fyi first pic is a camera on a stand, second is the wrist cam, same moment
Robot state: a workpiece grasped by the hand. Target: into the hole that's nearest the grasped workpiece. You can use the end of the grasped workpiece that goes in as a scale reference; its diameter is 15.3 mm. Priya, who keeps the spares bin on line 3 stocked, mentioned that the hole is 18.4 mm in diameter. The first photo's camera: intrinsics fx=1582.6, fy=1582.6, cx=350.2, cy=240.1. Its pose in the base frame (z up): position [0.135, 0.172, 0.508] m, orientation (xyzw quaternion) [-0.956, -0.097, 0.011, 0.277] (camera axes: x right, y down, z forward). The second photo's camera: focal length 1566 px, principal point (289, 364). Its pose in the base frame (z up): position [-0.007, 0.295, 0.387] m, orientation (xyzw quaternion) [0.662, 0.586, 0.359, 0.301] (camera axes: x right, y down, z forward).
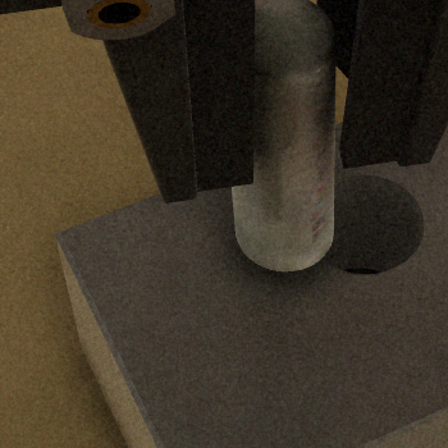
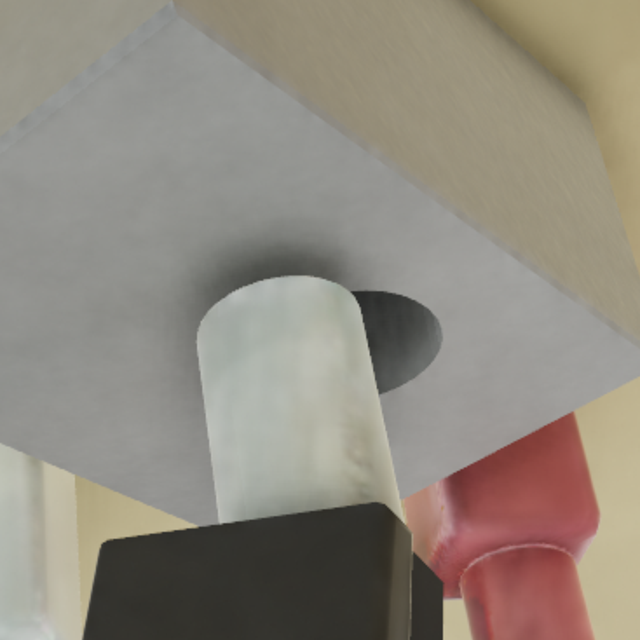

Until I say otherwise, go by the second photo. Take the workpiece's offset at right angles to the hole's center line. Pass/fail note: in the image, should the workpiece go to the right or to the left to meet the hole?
To the right

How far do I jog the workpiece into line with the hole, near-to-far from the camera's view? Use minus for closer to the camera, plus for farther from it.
+11.5 mm

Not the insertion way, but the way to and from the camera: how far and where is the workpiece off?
11.5 mm too close to the camera

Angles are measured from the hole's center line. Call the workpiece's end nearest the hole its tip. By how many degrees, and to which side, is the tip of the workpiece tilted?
2° to the left

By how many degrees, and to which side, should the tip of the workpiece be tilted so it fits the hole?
2° to the right

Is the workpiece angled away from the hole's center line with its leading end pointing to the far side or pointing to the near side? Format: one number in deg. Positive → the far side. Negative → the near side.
0
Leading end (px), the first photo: (284, 235)
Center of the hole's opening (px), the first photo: (364, 223)
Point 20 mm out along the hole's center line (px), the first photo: (370, 148)
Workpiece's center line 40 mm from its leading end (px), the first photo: (284, 65)
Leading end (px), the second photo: (276, 315)
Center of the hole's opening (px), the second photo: (349, 349)
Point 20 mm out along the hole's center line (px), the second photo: (381, 530)
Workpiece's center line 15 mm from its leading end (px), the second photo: (302, 456)
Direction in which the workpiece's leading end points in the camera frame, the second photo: [-0.15, -0.81, 0.56]
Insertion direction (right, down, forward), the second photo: [-0.12, -0.82, 0.56]
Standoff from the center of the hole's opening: 3.0 mm
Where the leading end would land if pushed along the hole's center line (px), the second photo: (273, 288)
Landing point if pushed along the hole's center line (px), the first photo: (284, 246)

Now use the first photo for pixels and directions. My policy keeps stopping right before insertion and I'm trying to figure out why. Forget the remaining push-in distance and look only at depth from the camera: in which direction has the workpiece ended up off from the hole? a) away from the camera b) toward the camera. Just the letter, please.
b

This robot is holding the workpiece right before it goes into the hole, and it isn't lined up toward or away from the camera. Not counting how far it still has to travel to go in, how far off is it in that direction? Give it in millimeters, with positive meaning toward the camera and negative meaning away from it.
+4.7 mm
